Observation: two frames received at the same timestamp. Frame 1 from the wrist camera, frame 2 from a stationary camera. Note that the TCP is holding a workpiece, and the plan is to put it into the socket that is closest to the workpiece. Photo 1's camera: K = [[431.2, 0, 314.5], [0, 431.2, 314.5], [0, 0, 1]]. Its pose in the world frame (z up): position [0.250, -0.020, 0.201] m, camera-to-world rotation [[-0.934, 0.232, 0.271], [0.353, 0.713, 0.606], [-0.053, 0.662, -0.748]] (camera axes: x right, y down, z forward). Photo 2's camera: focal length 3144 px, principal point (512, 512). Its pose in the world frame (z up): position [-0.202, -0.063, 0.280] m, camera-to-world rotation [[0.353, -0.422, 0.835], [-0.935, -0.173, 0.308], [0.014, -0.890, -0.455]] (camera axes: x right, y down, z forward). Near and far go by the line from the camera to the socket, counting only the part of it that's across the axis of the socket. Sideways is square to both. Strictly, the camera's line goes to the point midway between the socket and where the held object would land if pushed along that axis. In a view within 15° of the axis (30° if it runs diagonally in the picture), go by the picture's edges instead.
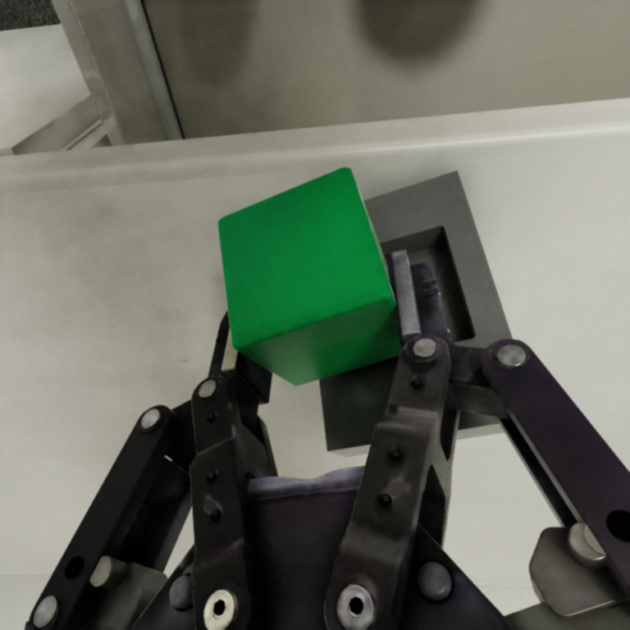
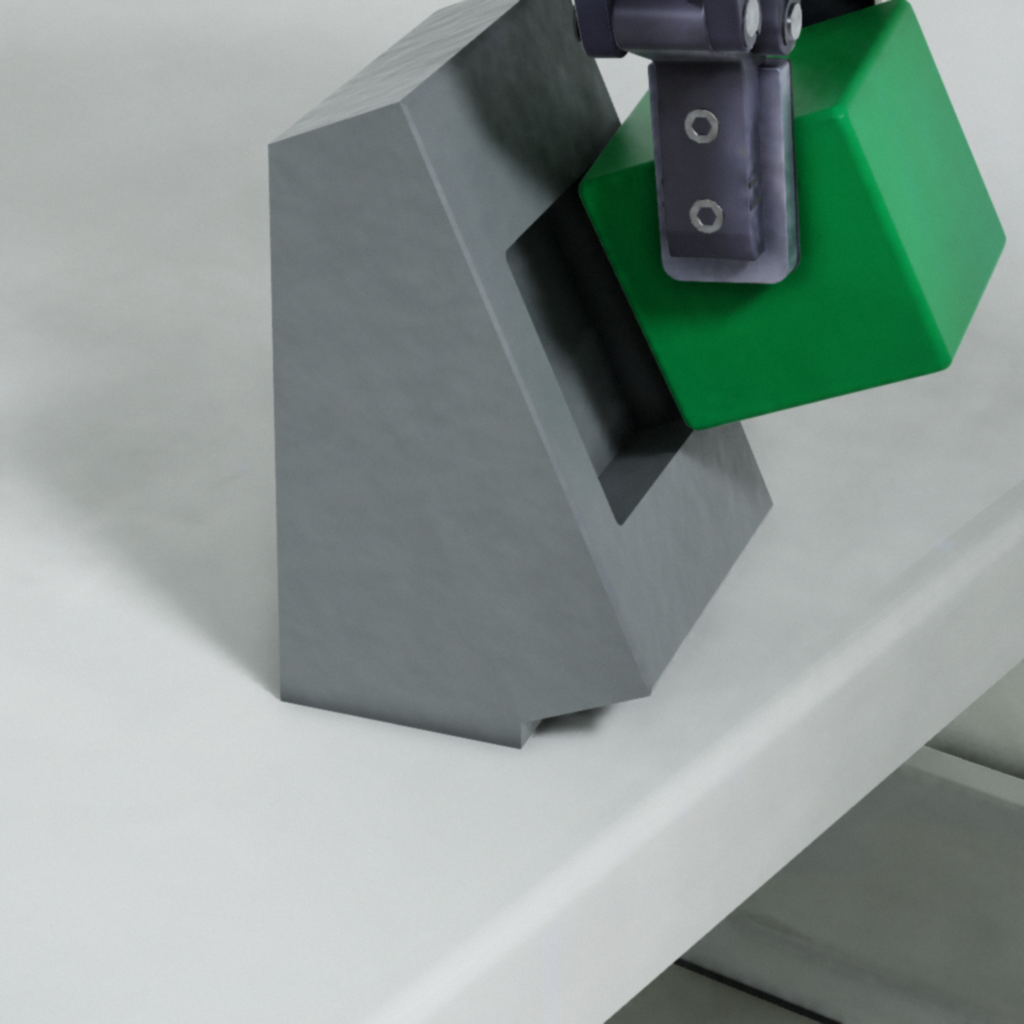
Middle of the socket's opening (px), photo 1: (395, 293)
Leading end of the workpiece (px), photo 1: (338, 313)
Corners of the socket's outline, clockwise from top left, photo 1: (329, 257), (443, 224), (476, 337), (345, 366)
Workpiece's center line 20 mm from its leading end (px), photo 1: (322, 292)
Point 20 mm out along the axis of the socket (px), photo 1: (385, 270)
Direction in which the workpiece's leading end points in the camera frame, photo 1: [0.33, 0.38, 0.87]
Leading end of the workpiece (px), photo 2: (671, 251)
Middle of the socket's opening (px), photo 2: (611, 335)
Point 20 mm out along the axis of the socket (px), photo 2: (715, 307)
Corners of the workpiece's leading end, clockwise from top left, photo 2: (655, 70), (761, 308), (687, 438), (571, 187)
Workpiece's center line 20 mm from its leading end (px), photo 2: (772, 222)
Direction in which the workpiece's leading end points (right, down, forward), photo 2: [-0.85, 0.21, 0.48]
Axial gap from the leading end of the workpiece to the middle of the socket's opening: 5.6 mm
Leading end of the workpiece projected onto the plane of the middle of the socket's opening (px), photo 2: (643, 259)
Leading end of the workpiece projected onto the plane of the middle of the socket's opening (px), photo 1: (342, 318)

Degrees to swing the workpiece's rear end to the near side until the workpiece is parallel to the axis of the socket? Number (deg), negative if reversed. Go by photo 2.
-1

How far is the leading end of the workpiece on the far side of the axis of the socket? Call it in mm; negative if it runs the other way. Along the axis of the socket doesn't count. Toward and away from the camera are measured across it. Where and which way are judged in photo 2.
21.1

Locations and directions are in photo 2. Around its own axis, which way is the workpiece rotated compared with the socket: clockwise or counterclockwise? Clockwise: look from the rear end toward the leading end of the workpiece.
Counterclockwise

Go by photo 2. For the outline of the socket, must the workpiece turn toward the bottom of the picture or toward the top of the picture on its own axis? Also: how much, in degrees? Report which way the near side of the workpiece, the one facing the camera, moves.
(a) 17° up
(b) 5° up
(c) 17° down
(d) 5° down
b

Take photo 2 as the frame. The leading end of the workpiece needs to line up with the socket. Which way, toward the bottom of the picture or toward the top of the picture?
Down

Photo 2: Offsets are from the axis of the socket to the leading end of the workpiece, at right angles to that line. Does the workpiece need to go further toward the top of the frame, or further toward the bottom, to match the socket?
Further toward the bottom

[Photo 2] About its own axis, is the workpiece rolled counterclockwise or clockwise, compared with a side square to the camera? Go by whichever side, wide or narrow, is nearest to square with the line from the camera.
Counterclockwise

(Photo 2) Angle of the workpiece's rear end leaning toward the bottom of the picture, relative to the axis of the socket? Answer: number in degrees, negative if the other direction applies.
0

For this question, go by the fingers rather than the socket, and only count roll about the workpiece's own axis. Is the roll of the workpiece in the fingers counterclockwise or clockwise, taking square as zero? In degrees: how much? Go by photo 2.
7° counterclockwise

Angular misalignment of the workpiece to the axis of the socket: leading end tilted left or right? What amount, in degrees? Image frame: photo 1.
1° left

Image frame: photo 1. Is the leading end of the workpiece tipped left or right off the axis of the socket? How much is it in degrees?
1° left
